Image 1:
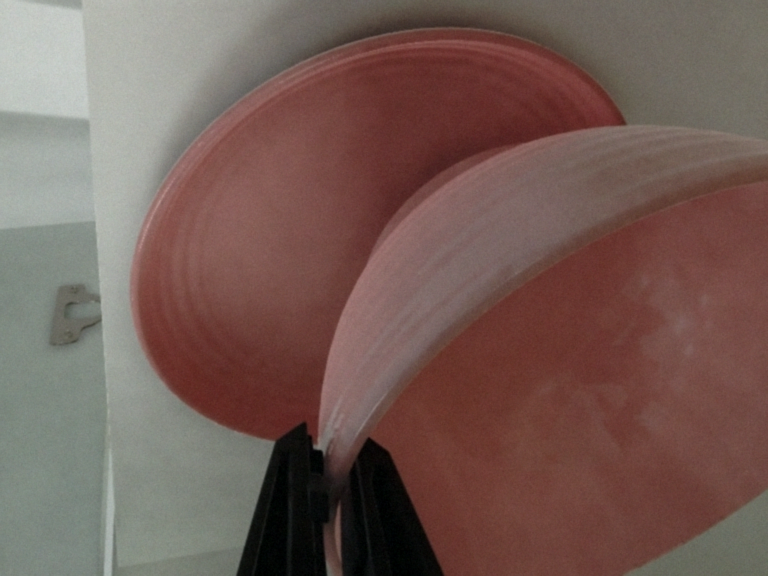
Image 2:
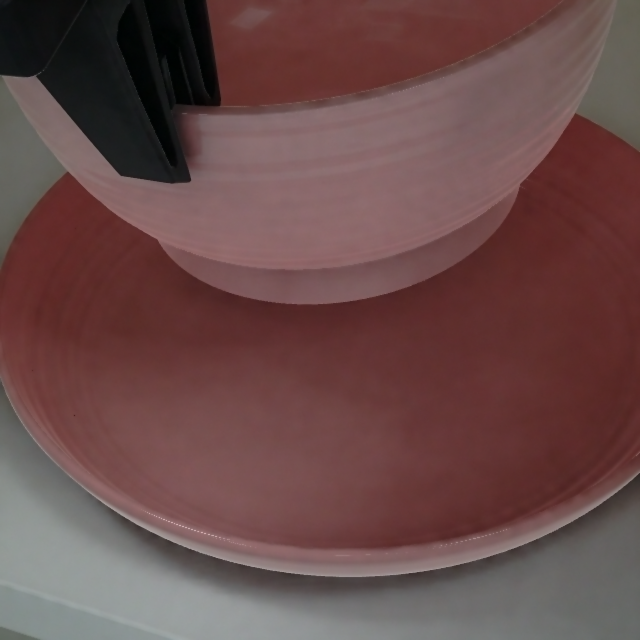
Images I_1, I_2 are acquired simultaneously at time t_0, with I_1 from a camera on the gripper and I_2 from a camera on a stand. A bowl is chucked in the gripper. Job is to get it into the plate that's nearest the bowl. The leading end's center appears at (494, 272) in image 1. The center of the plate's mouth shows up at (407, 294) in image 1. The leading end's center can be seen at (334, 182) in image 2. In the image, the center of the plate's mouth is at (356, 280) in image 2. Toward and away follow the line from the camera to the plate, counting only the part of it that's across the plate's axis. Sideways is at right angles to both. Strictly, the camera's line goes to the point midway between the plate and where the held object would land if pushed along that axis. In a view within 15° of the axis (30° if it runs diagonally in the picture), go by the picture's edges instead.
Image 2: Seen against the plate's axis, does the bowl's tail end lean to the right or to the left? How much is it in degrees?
Left, 5°

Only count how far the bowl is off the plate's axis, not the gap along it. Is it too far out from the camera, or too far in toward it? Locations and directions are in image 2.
Too far out from the camera, 29 mm.

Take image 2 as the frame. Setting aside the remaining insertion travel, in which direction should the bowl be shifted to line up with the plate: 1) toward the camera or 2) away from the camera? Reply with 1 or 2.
1

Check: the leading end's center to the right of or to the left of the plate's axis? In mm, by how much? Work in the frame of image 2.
Left, 4 mm

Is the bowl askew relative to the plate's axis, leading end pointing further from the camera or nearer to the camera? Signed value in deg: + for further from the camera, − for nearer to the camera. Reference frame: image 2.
-1

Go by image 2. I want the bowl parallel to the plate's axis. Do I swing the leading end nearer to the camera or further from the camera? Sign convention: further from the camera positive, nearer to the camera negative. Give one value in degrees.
+1
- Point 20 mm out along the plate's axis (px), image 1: (427, 337)
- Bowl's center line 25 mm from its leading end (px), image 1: (530, 321)
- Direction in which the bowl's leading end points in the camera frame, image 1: [-0.29, -0.60, 0.75]
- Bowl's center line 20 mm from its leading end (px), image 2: (323, 116)
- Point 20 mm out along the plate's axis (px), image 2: (353, 214)
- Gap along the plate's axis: 7 mm
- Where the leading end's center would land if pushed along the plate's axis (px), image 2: (334, 204)
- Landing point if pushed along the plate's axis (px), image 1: (486, 260)
